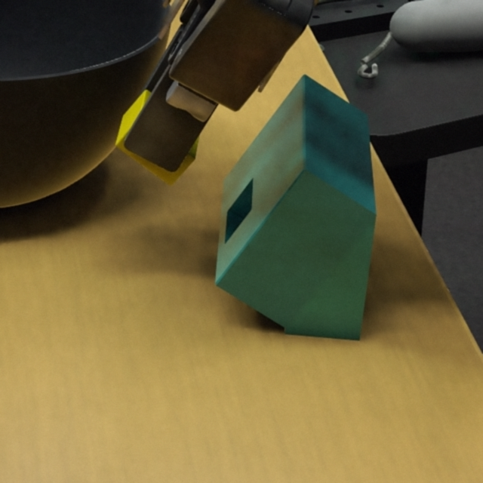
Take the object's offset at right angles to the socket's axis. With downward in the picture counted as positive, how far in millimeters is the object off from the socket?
-6 mm
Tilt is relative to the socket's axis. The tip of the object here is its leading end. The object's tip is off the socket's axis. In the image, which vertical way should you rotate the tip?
Up
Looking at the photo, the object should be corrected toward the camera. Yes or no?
Yes
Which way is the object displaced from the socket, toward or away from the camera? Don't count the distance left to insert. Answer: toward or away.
away
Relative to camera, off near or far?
Far
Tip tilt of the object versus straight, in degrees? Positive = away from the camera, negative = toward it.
+1.7°
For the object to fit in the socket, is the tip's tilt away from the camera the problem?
Yes
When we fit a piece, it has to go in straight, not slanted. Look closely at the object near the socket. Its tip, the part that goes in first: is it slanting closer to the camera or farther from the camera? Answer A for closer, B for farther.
B
